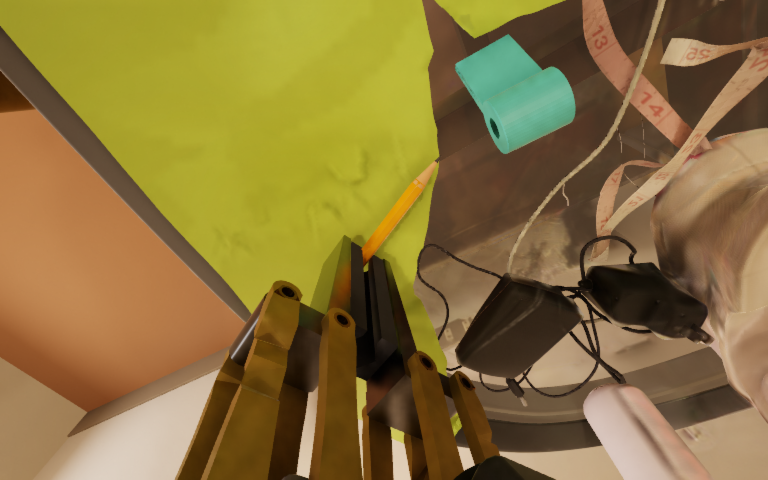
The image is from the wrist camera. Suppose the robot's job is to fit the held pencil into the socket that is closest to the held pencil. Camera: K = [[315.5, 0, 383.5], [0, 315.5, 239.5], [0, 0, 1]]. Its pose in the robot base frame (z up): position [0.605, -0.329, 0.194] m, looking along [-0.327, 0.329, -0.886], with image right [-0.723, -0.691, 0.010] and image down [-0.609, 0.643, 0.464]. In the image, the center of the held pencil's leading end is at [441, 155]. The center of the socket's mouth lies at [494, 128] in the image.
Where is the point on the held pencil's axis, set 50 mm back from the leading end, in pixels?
[380, 234]
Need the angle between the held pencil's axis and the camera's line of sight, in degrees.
88°
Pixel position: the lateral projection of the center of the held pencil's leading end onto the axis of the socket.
[440, 155]
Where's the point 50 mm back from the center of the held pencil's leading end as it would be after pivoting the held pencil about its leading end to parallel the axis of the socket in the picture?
[351, 200]
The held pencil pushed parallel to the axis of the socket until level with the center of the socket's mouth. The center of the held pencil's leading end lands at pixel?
[494, 128]
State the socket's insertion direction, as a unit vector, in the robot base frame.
[-0.32, -0.95, 0.00]
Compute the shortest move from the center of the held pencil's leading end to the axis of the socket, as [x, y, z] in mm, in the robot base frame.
[-0.1, 0.0, -0.4]
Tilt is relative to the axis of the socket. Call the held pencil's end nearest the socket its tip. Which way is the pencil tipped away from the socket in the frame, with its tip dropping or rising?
rising
